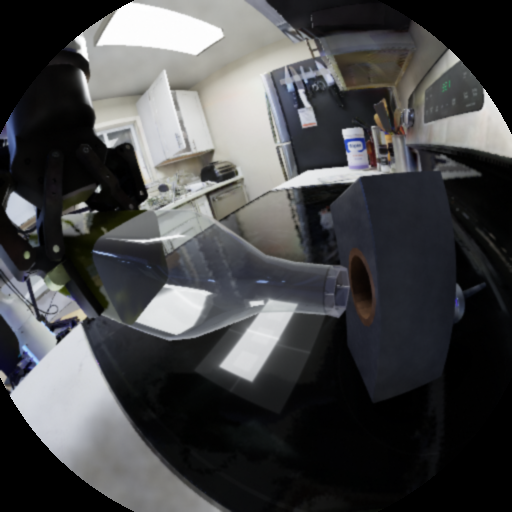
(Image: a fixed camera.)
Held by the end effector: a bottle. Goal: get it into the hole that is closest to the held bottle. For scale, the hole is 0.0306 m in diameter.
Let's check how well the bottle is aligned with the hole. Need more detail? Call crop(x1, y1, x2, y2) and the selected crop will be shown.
crop(140, 140, 380, 380)
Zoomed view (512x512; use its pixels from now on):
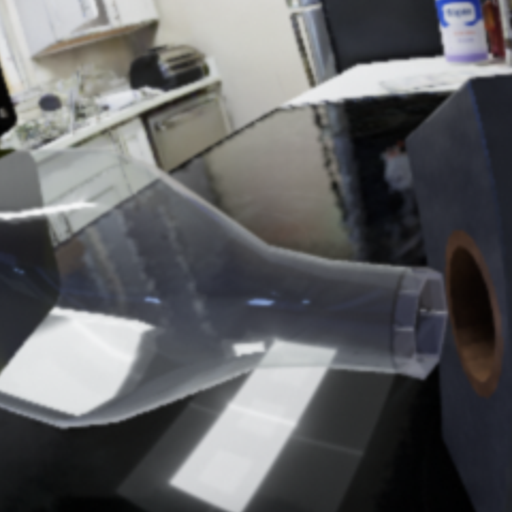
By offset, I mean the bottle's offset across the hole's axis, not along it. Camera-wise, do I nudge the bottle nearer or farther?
nearer
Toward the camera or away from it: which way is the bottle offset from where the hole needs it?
Away
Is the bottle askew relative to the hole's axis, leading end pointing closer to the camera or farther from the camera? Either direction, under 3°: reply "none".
farther
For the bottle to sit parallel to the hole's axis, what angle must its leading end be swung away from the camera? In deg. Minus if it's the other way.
-7
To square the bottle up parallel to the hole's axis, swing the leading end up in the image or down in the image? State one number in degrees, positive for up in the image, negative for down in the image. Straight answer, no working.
15
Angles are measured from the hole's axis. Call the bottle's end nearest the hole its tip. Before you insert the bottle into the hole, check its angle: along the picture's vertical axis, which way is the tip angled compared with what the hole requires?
Down
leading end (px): [428, 322]
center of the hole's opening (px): [469, 313]
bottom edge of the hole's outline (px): [480, 381]
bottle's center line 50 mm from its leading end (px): [210, 301]
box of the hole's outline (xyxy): [449, 246, 495, 381]
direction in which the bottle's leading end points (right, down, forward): [0.99, 0.09, -0.14]
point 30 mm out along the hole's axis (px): [340, 339]
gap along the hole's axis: 9.3 mm
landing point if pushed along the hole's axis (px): [465, 314]
